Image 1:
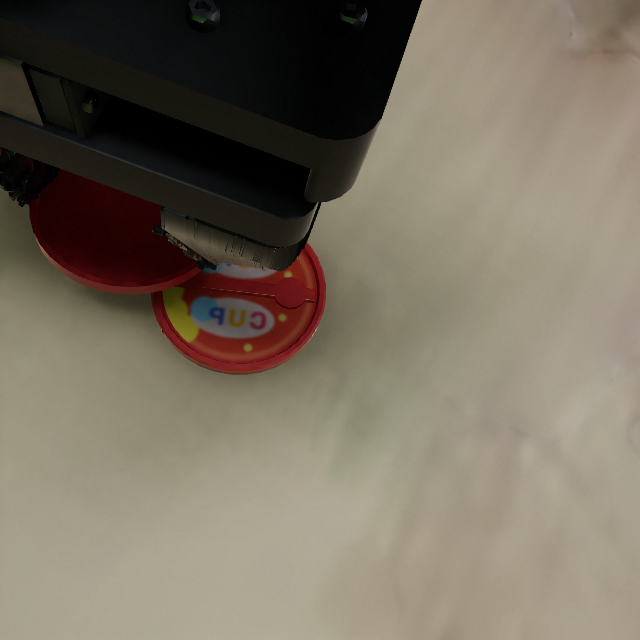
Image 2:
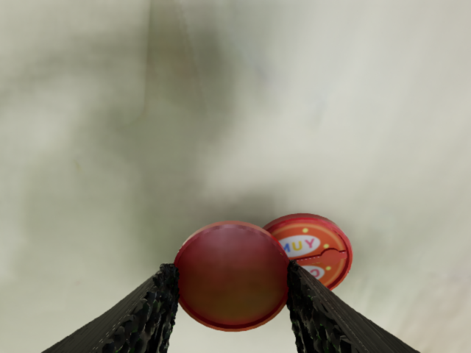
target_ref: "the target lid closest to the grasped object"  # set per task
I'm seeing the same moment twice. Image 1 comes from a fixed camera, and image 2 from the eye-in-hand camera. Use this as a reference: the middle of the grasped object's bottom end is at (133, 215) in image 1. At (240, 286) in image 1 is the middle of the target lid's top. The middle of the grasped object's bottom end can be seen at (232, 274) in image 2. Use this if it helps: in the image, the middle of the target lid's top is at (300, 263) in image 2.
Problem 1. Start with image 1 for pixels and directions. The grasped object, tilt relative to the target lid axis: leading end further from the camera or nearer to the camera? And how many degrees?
Nearer, 8 deg
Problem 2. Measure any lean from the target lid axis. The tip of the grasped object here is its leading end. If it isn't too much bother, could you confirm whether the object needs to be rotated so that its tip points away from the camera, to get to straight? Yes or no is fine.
Yes
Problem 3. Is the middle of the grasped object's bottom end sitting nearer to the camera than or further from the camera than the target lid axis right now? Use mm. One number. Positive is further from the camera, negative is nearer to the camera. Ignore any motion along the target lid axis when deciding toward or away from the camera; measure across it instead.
+19.3
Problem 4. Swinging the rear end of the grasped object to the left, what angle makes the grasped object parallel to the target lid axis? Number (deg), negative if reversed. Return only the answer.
+5
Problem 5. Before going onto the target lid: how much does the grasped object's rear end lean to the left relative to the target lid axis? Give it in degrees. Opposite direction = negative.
-5
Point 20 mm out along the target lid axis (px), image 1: (241, 255)
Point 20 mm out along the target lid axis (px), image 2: (312, 299)
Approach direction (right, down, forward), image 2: [0.03, -0.35, 0.93]
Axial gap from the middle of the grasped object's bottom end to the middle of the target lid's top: 12.0 mm
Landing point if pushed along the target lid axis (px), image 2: (233, 255)
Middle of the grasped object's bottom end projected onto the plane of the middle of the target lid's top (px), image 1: (139, 236)
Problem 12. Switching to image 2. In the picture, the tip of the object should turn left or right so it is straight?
right
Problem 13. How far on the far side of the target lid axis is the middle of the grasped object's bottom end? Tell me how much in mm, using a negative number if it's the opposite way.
-9.0
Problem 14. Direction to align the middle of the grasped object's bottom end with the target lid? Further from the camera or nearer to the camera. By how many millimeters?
Further, 9.0 mm
